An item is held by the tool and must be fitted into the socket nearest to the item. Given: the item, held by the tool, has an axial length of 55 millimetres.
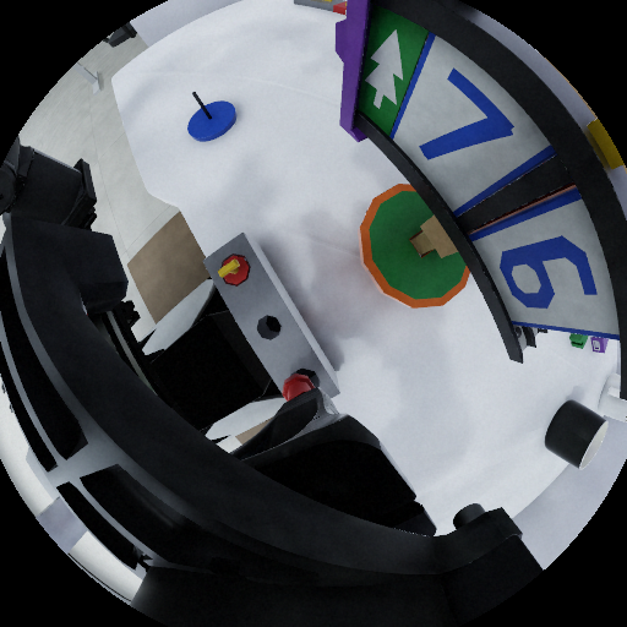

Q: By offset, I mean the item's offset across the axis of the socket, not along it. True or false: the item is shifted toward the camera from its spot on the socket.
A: True

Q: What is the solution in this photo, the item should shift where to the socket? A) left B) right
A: B

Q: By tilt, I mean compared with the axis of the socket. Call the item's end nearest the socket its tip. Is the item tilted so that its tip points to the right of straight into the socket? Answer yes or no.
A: no

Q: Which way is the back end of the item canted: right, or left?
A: It's canted right.

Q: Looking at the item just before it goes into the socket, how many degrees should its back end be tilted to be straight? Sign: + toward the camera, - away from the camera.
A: -8.7°
